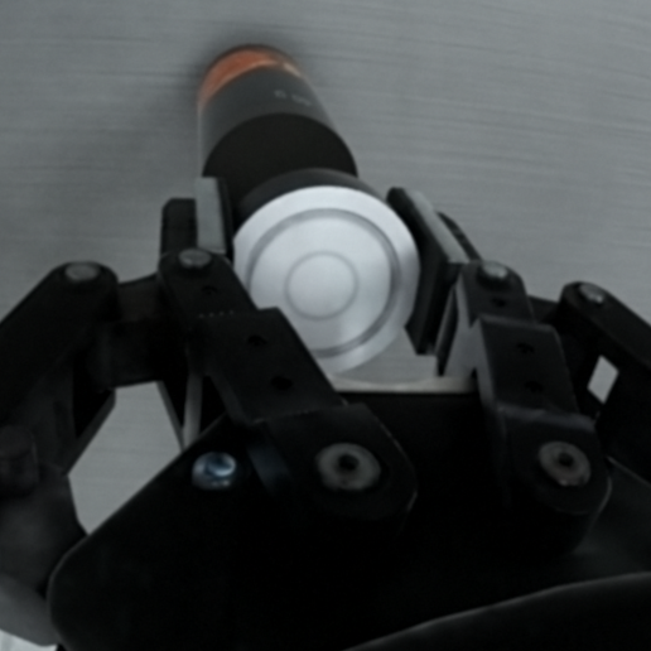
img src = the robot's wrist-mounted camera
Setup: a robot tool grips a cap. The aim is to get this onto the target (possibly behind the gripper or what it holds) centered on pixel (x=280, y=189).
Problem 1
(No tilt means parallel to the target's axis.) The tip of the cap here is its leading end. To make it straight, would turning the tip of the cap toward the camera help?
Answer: Yes
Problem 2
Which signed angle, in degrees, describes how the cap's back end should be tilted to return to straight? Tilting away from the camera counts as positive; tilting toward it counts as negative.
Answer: +5°
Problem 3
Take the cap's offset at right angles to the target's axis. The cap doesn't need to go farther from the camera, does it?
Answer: No, it doesn't.
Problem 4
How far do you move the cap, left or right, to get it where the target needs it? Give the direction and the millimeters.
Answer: 2.5 mm left
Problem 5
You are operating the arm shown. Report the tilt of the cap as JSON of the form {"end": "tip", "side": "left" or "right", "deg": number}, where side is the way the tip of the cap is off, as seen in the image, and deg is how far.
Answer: {"end": "tip", "side": "left", "deg": 3}
